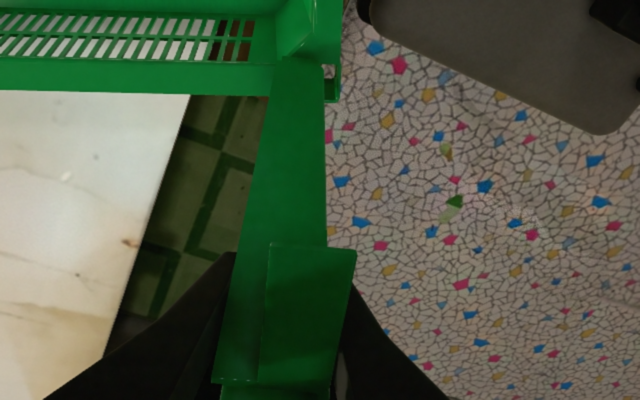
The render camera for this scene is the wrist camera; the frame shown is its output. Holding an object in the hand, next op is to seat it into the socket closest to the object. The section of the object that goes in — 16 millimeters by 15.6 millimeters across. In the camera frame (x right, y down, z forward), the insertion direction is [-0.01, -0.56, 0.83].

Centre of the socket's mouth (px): (318, 82)
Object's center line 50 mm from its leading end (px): (294, 127)
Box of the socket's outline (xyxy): [299, 63, 338, 100]
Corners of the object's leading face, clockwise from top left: (282, 55), (320, 60), (315, 95), (279, 91)
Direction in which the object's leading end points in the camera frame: [0.00, -0.55, 0.83]
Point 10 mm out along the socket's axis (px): (318, 91)
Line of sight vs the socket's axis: 21.5°
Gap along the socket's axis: 2 mm
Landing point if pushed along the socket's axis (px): (299, 73)
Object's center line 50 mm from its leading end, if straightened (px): (296, 129)
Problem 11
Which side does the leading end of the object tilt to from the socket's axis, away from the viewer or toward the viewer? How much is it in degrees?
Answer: Away, 0.6°
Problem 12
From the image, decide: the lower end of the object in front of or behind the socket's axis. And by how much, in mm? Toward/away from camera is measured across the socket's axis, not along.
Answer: In front, 4 mm
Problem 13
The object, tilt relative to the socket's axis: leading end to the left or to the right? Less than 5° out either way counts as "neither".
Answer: neither
